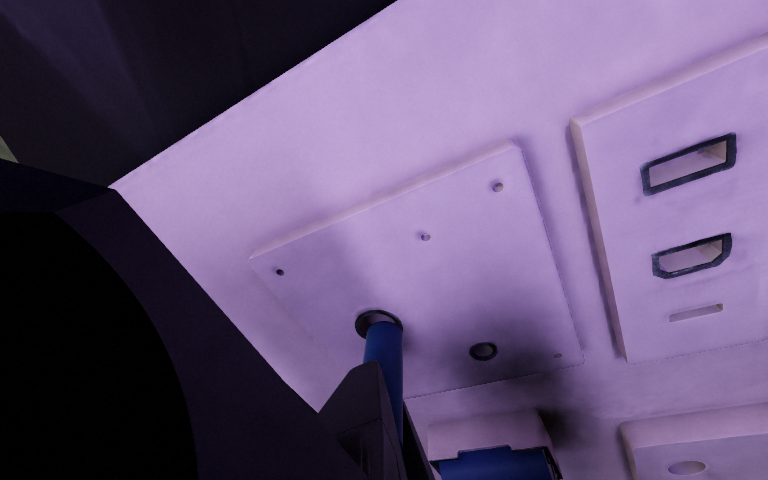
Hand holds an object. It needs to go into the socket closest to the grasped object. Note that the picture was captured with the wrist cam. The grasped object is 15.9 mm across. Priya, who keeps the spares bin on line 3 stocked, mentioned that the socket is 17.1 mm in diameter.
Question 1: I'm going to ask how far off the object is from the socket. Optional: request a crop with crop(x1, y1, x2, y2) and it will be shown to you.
crop(320, 300, 430, 410)
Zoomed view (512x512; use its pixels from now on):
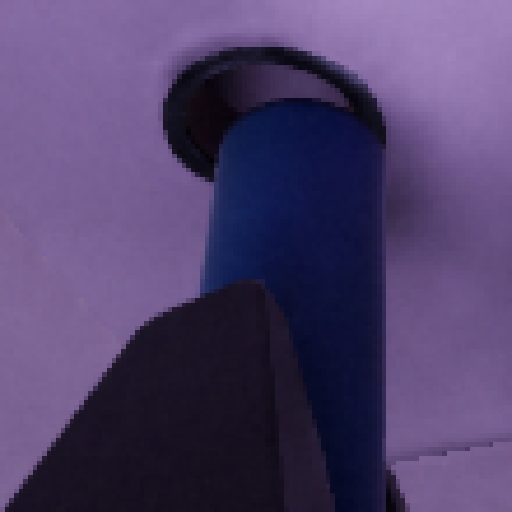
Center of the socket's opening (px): (271, 126)
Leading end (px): (302, 159)
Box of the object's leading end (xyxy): [218, 93, 386, 222]
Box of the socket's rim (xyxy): [185, 63, 359, 186]
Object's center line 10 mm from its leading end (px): (296, 238)
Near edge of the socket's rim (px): (279, 64)
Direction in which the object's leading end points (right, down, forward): [0.05, -0.44, 0.90]
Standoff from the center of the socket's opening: 3.5 mm
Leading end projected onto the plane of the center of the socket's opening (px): (305, 131)
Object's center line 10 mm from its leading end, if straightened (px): (291, 248)
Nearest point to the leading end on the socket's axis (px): (267, 155)

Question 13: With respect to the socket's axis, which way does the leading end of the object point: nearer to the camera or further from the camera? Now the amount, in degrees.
7° further
